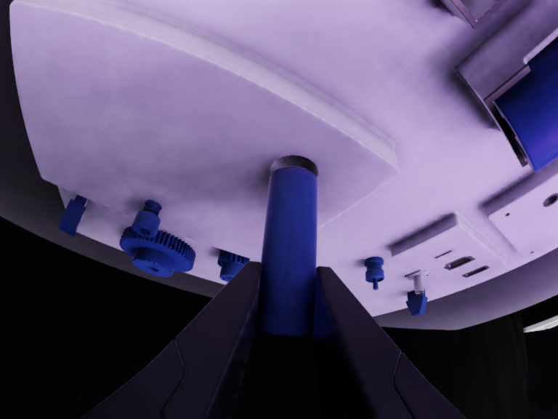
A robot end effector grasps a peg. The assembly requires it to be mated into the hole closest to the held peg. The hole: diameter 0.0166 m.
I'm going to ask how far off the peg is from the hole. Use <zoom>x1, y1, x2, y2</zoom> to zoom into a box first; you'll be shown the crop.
<zoom>180, 110, 460, 390</zoom>
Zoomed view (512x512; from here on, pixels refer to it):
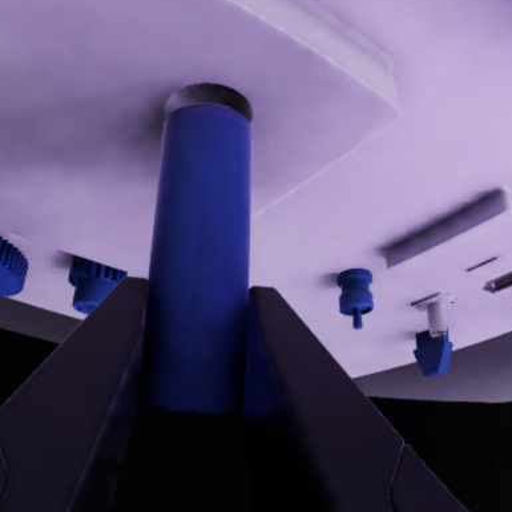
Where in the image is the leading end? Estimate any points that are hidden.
(207, 126)
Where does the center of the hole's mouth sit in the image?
(208, 114)
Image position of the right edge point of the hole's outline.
(251, 118)
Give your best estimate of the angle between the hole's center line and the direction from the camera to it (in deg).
48
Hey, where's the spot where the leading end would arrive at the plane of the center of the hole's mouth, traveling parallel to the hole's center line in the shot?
(209, 106)
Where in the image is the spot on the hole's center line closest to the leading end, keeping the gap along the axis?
(207, 135)
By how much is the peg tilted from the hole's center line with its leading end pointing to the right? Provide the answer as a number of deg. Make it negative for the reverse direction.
-1
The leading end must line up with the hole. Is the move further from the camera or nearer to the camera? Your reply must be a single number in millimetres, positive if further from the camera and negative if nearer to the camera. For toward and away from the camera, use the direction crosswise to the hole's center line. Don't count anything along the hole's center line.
2.4
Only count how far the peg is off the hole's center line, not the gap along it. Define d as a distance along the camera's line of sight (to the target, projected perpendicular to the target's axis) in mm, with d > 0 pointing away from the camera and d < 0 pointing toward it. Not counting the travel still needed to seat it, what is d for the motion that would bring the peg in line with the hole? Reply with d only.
2.4
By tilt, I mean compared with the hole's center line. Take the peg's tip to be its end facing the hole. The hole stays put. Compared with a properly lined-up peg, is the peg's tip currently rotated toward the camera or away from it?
The tip is rotated 8° toward the camera.
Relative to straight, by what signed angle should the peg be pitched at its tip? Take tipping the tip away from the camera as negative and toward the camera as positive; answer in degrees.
-8°
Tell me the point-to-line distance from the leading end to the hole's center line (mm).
2.4
